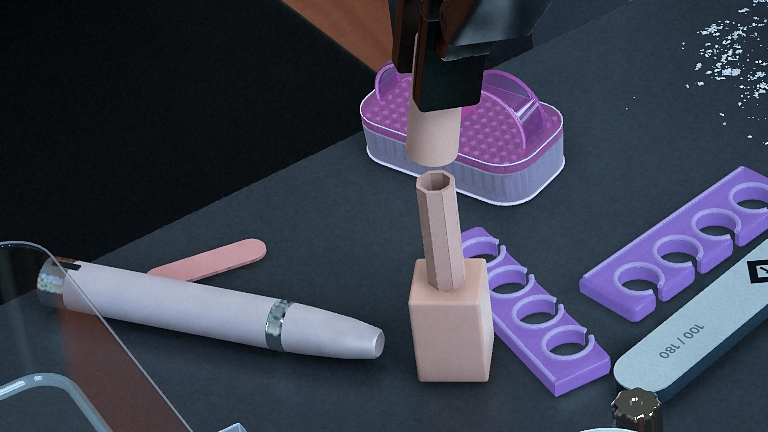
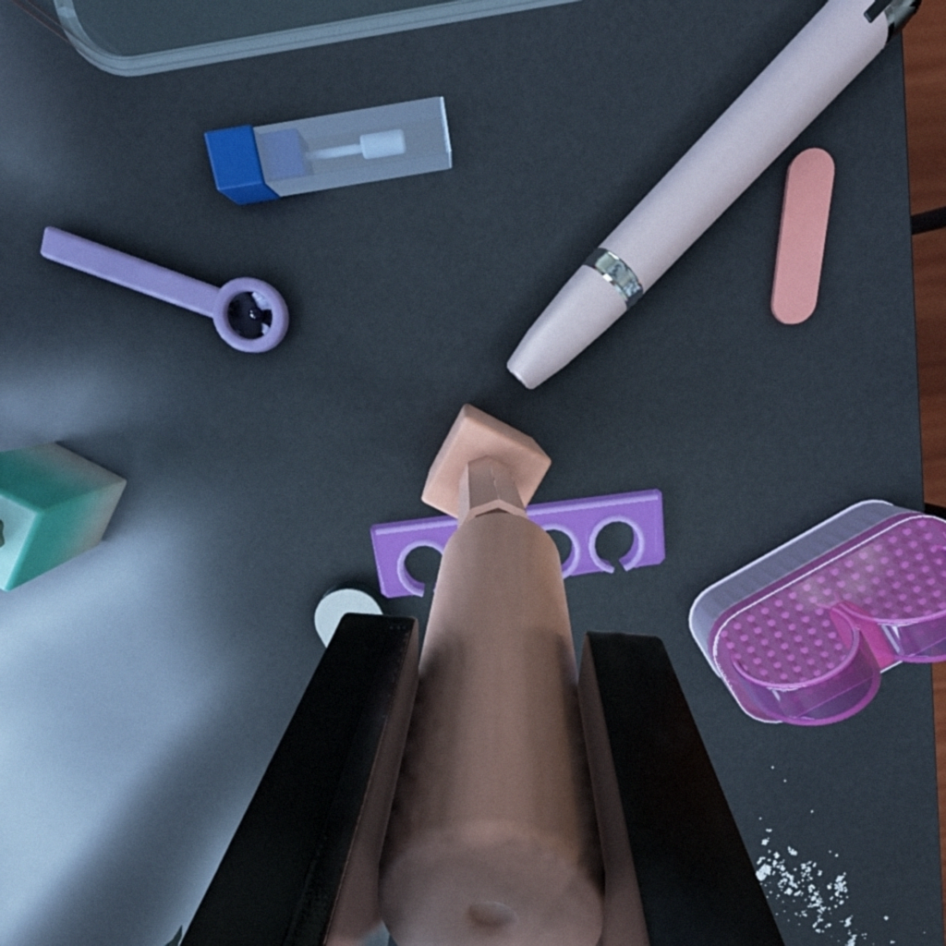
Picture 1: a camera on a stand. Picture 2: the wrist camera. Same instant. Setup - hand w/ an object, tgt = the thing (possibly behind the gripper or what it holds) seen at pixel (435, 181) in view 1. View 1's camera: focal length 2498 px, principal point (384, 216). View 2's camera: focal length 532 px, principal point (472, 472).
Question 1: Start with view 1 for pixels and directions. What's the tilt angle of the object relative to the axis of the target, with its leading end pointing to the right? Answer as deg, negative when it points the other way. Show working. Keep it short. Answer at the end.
Leading end at (431, 150)
10 mm back along its center line: (433, 127)
If it were straight, that would be at (428, 126)
The difference has a component of 4.8 px to the right
At about 2.96 px/mm, that's 4.8 / 2.96 = 1.6 mm
Its back end leans asin(1.6 / 10) = 9° that way, so its leading end points to the left
So: -9

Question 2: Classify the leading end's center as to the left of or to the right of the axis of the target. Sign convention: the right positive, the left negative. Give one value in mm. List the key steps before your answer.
Leading end at (431, 150), target at (435, 181)
Gap along the axis ≈ 13.5 mm
Pushed straight on, it lands at (435, 181)
Its miss has a component of 0.3 px to the right
Scale that way ≈ 2.91 px/mm
Offset = 0.3 / 2.91 = 0.1 mm
So: 0.1

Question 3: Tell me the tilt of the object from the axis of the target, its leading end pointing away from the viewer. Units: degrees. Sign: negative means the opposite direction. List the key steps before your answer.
Leading end at (431, 150)
10 mm back along its center line: (433, 127)
If it were straight, that would be at (428, 126)
The difference has a component of 0.6 px toward the viewer
At about 1.73 px/mm, that's 0.6 / 1.73 = 0.3 mm
Its back end leans asin(0.3 / 10) = 2° that way, so its leading end points away from the viewer
So: 2
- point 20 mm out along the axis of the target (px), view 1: (429, 134)
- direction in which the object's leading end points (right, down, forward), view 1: [-0.05, 0.77, 0.63]
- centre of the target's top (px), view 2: (496, 537)
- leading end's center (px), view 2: (500, 566)
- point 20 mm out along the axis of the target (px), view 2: (504, 584)
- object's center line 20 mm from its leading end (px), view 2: (498, 655)
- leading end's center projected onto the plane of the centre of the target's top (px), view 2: (495, 537)

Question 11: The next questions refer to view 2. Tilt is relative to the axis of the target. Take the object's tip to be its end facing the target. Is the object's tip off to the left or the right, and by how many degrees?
The right, 6°

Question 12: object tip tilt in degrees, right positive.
6
